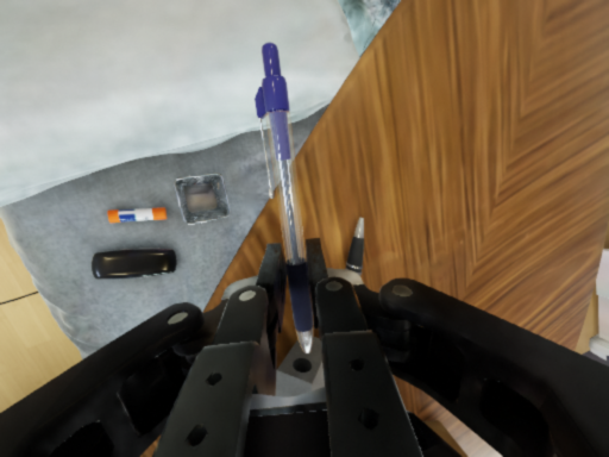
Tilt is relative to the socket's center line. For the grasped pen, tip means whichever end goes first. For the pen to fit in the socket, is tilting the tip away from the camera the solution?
No
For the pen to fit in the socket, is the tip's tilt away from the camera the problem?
Yes
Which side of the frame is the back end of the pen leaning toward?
Left
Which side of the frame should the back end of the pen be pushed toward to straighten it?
Right
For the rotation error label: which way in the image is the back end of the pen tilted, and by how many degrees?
Left, 10°
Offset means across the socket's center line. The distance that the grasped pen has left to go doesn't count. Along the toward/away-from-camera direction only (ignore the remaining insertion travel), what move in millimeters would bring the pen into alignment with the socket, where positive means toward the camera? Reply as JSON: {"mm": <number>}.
{"mm": -2.5}
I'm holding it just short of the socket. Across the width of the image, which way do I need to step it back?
To the left.
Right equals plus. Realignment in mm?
-2.0 mm
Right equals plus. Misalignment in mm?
2.0 mm
